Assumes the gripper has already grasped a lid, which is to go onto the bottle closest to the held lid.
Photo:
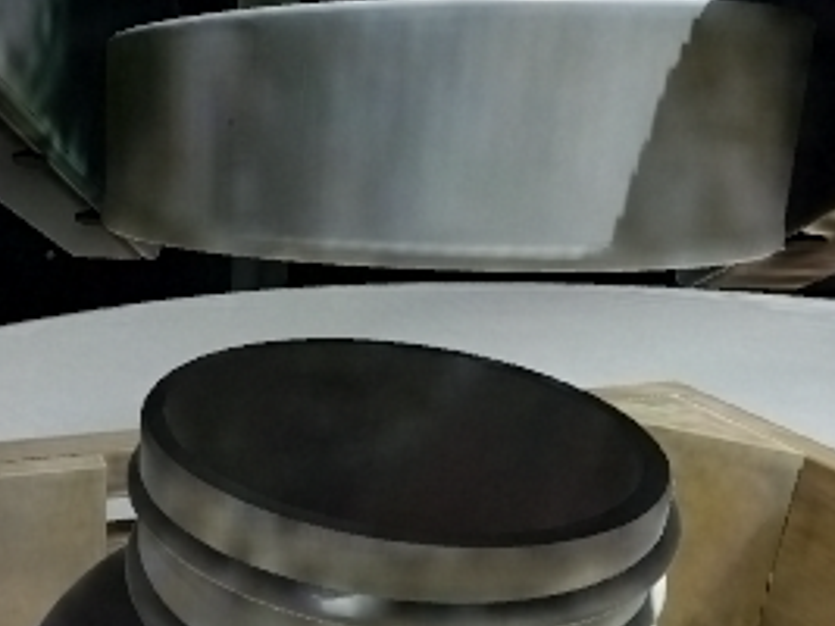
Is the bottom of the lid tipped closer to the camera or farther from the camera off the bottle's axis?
closer

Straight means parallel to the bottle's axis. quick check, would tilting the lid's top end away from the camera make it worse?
yes

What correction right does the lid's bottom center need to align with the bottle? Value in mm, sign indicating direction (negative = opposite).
0

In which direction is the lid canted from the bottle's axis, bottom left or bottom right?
right

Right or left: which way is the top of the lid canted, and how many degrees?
Left, 2 degrees

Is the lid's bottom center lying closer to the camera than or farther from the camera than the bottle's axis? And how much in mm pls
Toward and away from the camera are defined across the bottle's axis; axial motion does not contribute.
0 mm
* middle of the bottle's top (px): (386, 414)
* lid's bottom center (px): (404, 225)
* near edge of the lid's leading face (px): (397, 268)
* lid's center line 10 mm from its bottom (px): (416, 66)
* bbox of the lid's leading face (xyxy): [102, 202, 783, 272]
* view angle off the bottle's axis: 68 degrees
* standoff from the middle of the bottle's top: 13 mm
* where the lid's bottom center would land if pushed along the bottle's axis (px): (383, 413)
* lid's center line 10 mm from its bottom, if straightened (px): (421, 66)
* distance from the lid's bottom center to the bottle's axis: 0 mm
